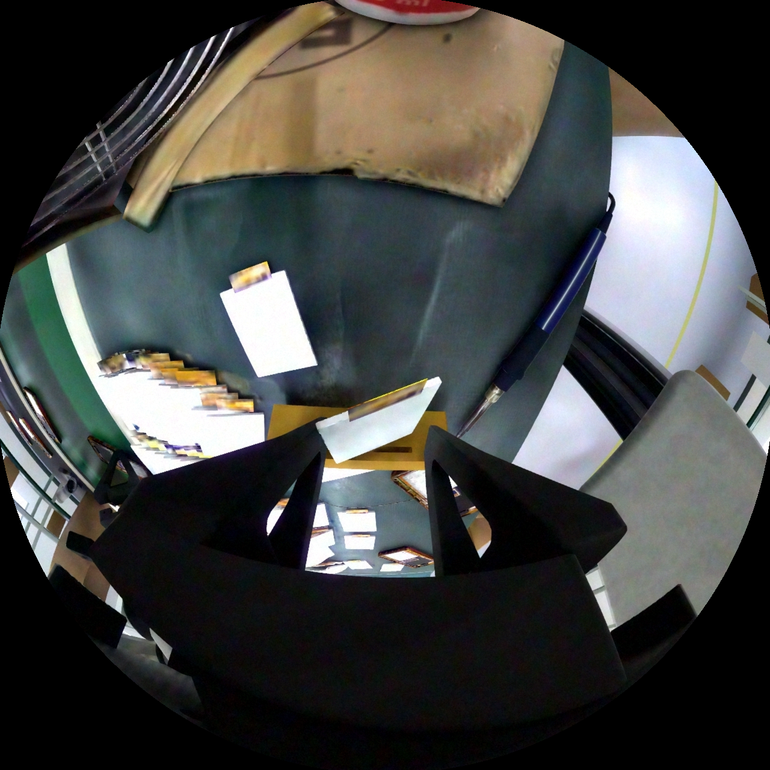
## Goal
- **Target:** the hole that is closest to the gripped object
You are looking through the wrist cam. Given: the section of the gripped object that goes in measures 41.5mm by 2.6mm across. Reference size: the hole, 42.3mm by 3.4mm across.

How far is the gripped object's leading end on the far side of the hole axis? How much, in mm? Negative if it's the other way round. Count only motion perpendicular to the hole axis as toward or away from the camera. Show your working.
Leading end at (374, 446), hole at (373, 449)
Gap along the axis ≈ 9.6 mm
Pushed straight in, it lands at (373, 452)
Its miss has a component of 3.3 px nearer to the camera
Scale that way ≈ 1.76 px/mm
Offset = 3.3 / 1.76 = 1.9 mm
Answer: -1.9
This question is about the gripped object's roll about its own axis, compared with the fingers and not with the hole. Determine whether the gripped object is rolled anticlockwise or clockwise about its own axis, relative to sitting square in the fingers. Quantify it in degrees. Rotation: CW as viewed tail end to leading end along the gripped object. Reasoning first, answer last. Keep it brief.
Across its leading end, its midline runs from (335, 461) to (410, 431)
Square in the fingers, that would run from (333, 443) to (414, 449)
So it's rolled about 27° anticlockwise
Answer: 27 deg anticlockwise
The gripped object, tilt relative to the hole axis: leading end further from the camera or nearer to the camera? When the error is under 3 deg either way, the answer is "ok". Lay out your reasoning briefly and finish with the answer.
Leading end at (374, 446)
50 mm back along its center line: (382, 412)
If it were straight, that would be at (383, 398)
The difference has a component of 13.2 px nearer to the camera
At about 2.69 px/mm, that's 13.2 / 2.69 = 4.9 mm
Its tail end leans asin(4.9 / 50) = 6° that way, so its leading end points further from the camera
Answer: Further
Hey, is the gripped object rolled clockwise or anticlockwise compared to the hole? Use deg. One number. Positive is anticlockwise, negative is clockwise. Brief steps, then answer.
Across its leading end, its midline runs from (335, 461) to (410, 431)
Matched to the hole, that would run from (332, 445) to (414, 447)
So it's rolled about 24° anticlockwise
Answer: 24
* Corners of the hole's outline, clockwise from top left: (334, 444), (412, 446), (412, 452), (333, 450)
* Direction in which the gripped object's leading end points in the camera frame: [-0.09, 0.44, 0.89]
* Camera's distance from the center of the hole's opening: 14.5 cm
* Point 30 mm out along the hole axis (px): (377, 427)
